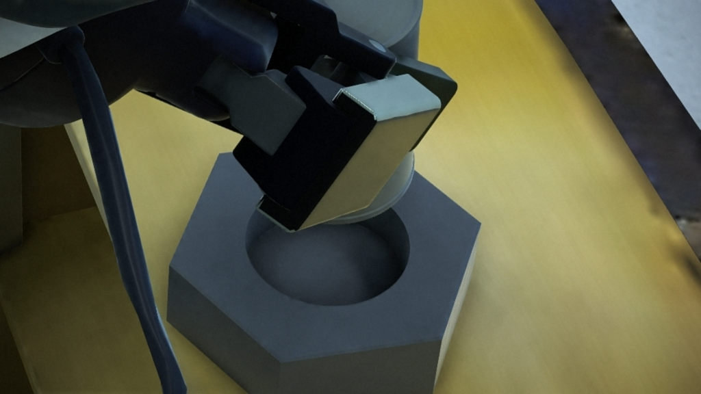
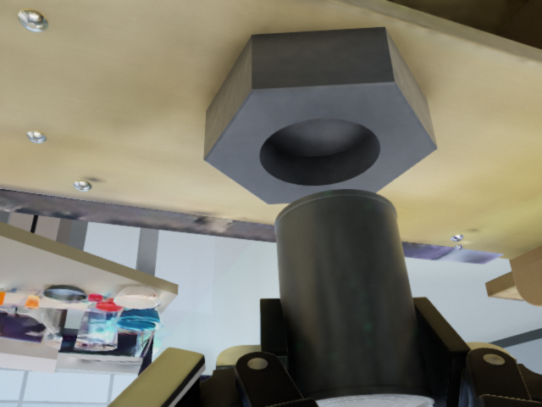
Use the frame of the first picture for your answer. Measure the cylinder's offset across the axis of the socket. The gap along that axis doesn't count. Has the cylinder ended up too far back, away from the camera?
Yes
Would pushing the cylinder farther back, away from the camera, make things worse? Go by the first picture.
Yes
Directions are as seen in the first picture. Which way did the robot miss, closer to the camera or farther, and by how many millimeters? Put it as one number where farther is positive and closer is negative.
+5 mm
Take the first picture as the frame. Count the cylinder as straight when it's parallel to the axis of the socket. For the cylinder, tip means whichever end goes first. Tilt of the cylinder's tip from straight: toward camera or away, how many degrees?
Away, 2°
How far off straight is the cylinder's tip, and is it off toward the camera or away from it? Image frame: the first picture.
2°, away from the camera
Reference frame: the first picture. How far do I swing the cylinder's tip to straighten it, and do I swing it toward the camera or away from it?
2°, toward the camera
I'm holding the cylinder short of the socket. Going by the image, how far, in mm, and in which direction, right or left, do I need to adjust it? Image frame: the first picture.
1 mm, right
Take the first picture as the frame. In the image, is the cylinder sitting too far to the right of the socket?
No
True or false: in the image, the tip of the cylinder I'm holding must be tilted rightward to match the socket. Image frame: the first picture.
False
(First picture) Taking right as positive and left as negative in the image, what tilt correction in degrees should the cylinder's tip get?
-4°
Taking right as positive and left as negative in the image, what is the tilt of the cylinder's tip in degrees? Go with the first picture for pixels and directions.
4°
